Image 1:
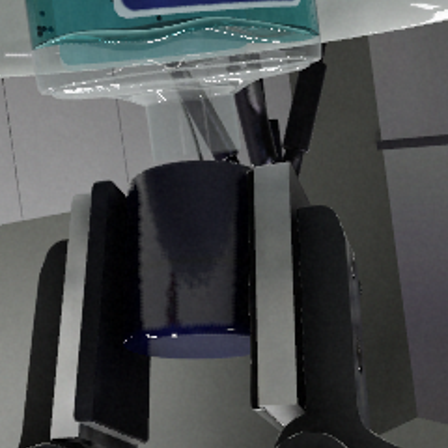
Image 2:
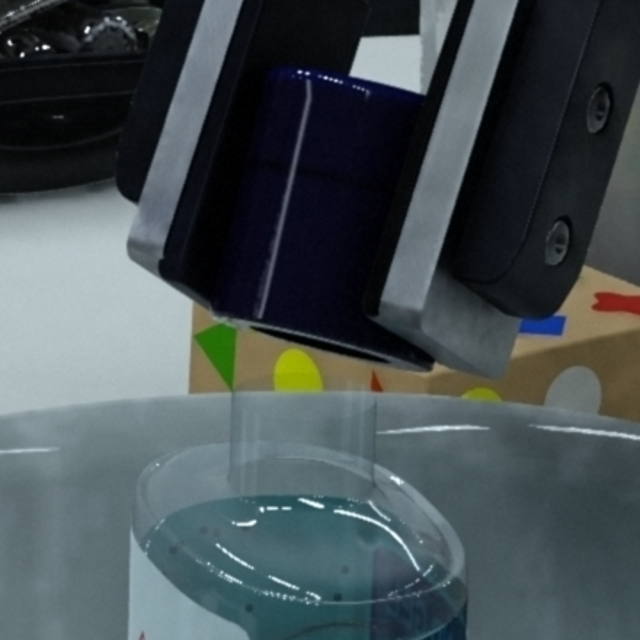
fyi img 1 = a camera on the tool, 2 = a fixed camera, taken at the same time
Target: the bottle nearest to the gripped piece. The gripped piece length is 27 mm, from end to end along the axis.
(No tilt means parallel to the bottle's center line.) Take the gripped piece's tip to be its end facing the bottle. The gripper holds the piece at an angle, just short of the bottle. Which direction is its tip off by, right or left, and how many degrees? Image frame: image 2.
Left, 12.6 degrees
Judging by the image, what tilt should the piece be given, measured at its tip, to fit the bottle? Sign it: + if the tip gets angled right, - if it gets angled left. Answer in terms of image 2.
12.6°
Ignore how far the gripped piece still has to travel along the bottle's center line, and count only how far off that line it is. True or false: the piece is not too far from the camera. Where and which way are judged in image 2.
False
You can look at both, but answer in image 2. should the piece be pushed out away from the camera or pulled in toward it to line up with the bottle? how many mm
pulled in toward the camera, 1.7 mm
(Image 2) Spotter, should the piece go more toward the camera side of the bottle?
Yes
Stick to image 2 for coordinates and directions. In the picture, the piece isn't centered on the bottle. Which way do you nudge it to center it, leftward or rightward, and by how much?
Leftward, 1.7 mm
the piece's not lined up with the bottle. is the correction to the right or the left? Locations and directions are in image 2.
to the left
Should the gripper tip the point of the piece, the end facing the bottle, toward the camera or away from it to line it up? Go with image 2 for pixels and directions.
Away from it
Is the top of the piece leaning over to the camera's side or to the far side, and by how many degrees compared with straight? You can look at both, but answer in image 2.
To the far side, 22.0 degrees.
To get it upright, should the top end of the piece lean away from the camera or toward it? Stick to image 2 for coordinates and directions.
toward
